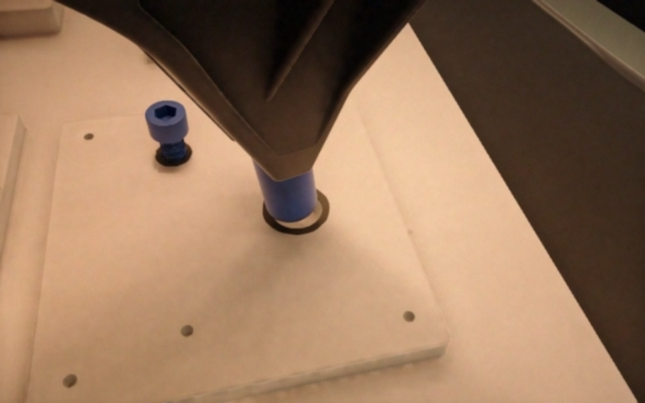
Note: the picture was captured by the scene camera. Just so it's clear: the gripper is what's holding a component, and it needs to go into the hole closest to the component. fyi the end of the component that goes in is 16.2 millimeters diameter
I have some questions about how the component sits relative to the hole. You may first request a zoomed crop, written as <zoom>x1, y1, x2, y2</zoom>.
<zoom>230, 160, 350, 280</zoom>
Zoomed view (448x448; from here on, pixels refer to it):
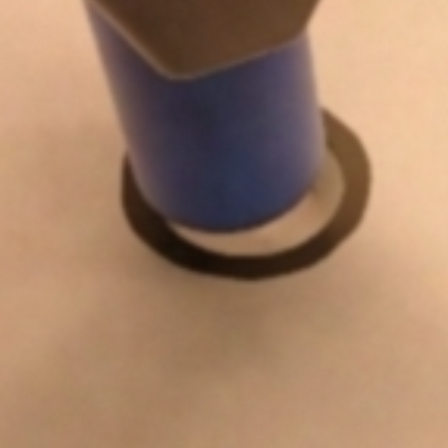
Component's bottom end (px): (229, 154)
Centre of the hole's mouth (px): (246, 177)
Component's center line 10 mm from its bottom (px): (213, 83)
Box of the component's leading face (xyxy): [134, 76, 325, 237]
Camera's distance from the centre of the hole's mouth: 17.0 cm
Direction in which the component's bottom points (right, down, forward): [0.08, 0.56, 0.83]
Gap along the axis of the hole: 6.9 mm
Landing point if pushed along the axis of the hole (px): (228, 205)
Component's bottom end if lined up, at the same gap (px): (248, 125)
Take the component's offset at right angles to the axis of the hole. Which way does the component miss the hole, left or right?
left
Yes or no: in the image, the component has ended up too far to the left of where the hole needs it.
Yes
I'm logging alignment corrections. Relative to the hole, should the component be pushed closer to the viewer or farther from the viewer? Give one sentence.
It should be pushed farther from the viewer.
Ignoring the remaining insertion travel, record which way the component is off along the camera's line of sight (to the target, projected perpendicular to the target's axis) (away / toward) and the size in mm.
Toward, 3.2 mm
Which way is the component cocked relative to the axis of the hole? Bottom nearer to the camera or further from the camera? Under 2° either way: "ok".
Further
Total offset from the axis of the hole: 3.5 mm
